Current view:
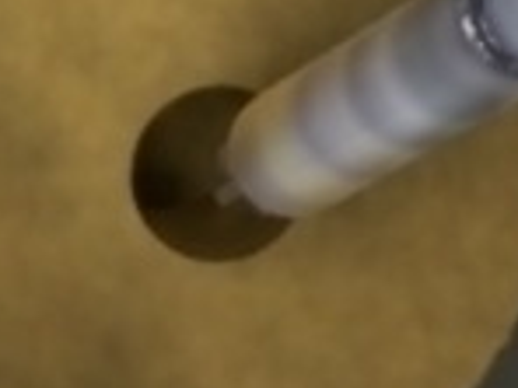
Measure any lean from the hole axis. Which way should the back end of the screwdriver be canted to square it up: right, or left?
It should be canted left.

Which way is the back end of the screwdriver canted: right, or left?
It's canted right.

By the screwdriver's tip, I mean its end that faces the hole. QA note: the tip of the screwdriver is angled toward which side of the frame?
Left

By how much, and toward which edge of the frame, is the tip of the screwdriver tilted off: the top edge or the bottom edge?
20° toward the bottom edge
